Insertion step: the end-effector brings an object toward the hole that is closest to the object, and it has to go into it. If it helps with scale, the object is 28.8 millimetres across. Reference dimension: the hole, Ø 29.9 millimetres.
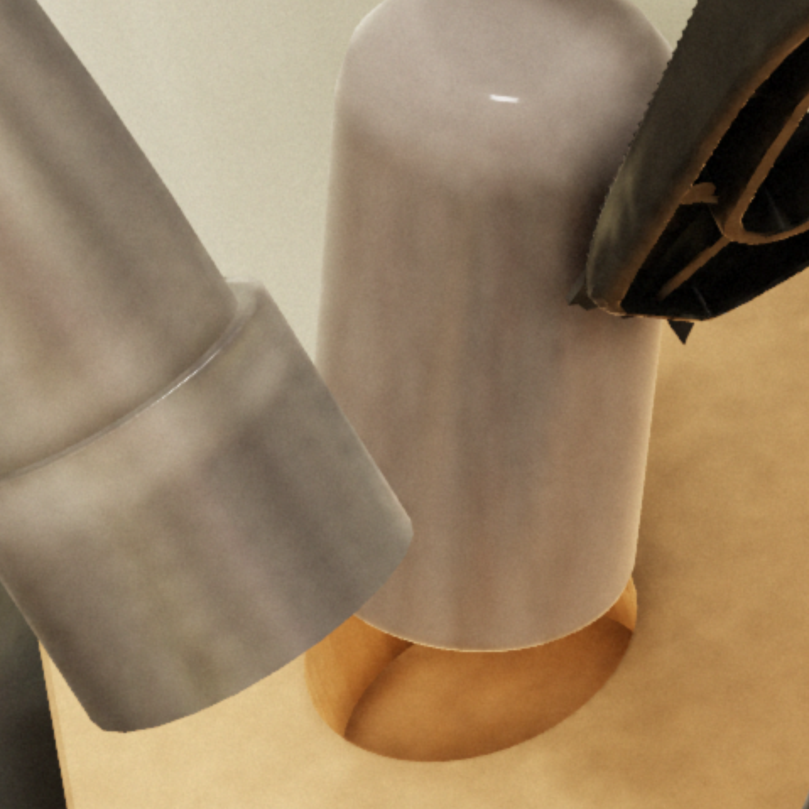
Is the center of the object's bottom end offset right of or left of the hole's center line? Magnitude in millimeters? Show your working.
Lower end at (466, 557), hole at (469, 634)
Gap along the axis ≈ 8.3 mm
Pushed straight in, it lands at (491, 624)
Its miss has a component of 23.9 px right
Scale that way ≈ 11.48 px/mm
Offset = 23.9 / 11.48 = 2.1 mm
=> 2.1 mm right

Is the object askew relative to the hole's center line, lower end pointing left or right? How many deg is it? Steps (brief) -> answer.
Lower end at (466, 557)
50 mm back along its center line: (513, 70)
If it were straight, that would be at (311, 128)
The difference has a component of 210.7 px right
At about 12.35 px/mm, that's 210.7 / 12.35 = 17.1 mm
Its tail end leans asin(17.1 / 50) = 20° that way, so its lower end points left
=> 20 degrees left

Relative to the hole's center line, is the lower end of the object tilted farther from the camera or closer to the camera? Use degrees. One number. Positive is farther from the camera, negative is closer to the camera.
-2

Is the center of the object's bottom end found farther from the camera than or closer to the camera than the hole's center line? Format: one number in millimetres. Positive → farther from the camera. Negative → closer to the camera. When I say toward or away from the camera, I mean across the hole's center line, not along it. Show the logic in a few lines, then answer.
Lower end at (466, 557), hole at (469, 634)
Gap along the axis ≈ 8.3 mm
Pushed straight in, it lands at (491, 624)
Its miss has a component of 2.7 px farther from the camera
Scale that way ≈ 7.84 px/mm
Offset = 2.7 / 7.84 = 0.3 mm
=> 0.3
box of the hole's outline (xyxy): [304, 511, 637, 762]
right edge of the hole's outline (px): (631, 575)
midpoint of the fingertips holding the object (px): (552, 121)
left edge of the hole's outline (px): (308, 693)
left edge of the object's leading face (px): (305, 570)
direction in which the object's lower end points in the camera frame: [-0.05, 0.79, 0.62]
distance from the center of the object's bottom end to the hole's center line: 2.1 mm
